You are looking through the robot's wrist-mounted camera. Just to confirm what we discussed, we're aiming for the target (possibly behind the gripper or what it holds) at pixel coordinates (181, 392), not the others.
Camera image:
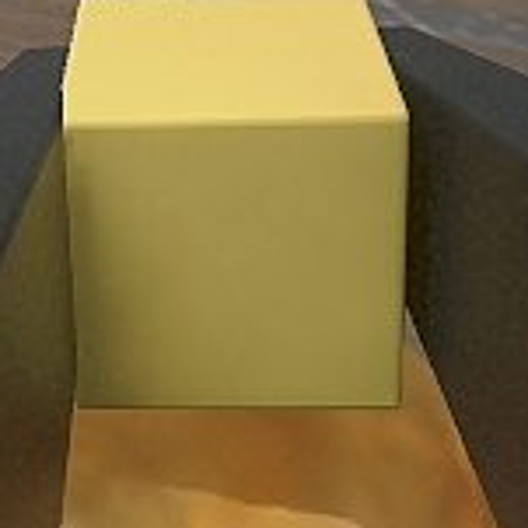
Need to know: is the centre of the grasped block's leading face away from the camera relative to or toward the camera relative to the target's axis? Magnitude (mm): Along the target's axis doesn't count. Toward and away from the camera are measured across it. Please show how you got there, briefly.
Lower end at (230, 316), target at (181, 392)
Gap along the axis ≈ 6.9 mm
Pushed straight on, it lands at (215, 374)
Its miss has a component of 27.0 px away from the camera
Scale that way ≈ 8.77 px/mm
Offset = 27.0 / 8.77 = 3.1 mm
So: away, 3.1 mm
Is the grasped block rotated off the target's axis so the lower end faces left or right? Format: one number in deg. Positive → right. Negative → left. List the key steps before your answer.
Lower end at (230, 316)
20 mm back along its center line: (225, 99)
If it were straight, that would be at (280, 125)
The difference has a component of 60.2 px left
At about 13.0 px/mm, that's 60.2 / 13.0 = 4.6 mm
Its top leans asin(4.6 / 20) = 13° that way, so its lower end points right
So: 13
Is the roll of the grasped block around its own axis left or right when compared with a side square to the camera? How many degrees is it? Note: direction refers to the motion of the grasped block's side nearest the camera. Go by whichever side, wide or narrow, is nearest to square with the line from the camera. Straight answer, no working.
right, 1 degree
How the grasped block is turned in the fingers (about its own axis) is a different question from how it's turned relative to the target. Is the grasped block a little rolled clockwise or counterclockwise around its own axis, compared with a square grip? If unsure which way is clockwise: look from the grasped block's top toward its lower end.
clockwise
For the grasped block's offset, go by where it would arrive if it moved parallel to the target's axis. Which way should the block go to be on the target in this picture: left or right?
left
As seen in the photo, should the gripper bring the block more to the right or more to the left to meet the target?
It should bring it more to the left.
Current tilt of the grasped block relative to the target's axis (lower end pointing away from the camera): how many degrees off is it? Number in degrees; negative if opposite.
-7
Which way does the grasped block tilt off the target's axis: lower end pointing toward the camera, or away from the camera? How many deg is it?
toward, 7 degrees
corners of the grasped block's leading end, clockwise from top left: (94, 239), (360, 236), (403, 414), (73, 413)
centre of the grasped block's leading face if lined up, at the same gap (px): (195, 333)
